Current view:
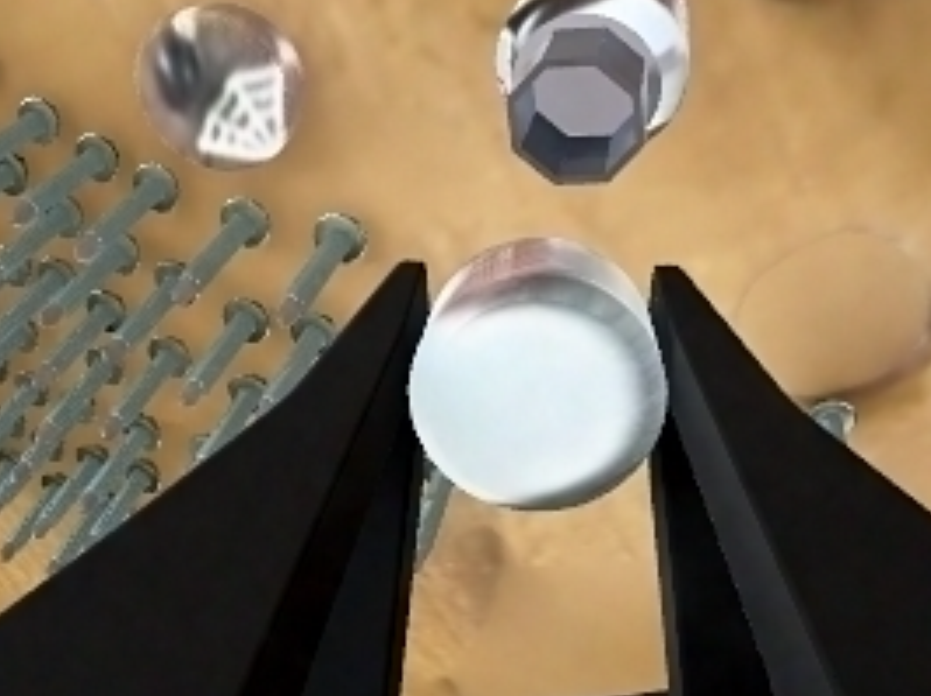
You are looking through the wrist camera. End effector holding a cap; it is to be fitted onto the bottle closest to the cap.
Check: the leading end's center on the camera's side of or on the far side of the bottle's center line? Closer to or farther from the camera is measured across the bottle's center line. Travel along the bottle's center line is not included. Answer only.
Far side
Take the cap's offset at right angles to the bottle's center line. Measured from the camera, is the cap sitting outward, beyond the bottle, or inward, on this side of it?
Outward
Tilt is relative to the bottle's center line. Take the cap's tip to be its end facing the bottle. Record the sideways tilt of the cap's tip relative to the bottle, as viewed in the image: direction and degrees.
Left, 3°
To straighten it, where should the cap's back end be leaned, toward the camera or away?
It should be leaned away from the camera.
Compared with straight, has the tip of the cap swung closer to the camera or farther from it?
farther
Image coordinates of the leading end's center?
[539, 346]
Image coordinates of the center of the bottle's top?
[575, 122]
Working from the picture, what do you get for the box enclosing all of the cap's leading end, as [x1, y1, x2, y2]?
[427, 237, 653, 449]
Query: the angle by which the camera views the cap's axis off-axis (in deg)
17°
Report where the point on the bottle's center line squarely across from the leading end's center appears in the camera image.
[538, 246]
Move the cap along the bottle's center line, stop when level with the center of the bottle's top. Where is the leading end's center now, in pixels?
[575, 206]
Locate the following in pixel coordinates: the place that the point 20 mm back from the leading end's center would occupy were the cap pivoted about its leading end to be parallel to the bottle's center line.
[512, 455]
